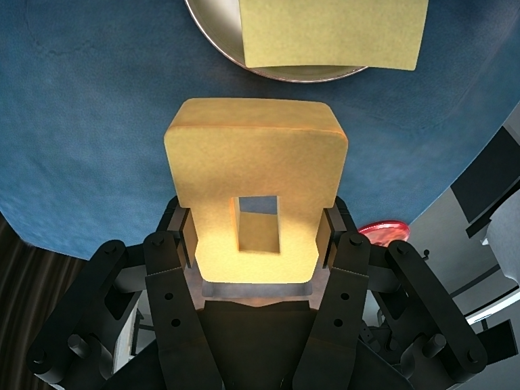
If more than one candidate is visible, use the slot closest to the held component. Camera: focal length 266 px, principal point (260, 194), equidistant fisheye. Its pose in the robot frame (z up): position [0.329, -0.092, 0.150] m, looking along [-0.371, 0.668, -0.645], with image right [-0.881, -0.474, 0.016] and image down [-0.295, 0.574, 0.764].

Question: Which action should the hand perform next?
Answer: Swing the held component's tail end 5° left and 7° closer to the camera, pivoting on its leading end. Shift the held component 4.9 mm closer to the camera. Then guide it straight in.
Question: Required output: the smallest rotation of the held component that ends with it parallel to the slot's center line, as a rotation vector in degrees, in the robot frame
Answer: [-7, -4, 5]
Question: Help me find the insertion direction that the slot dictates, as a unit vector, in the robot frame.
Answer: [-0.51, 0.86, 0.00]
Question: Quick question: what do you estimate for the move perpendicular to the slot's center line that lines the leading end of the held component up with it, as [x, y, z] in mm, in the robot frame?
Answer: [-0.2, -0.1, 4.9]
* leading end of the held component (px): (255, 264)
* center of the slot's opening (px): (256, 273)
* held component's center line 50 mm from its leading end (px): (258, 209)
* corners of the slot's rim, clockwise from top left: (205, 252), (307, 249), (312, 295), (201, 297)
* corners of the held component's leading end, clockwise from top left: (210, 244), (300, 246), (305, 284), (205, 282)
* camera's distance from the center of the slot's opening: 17.5 cm
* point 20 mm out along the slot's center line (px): (254, 260)
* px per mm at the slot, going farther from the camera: 1.4
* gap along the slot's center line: 4.6 mm
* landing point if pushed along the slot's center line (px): (256, 267)
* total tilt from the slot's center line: 9°
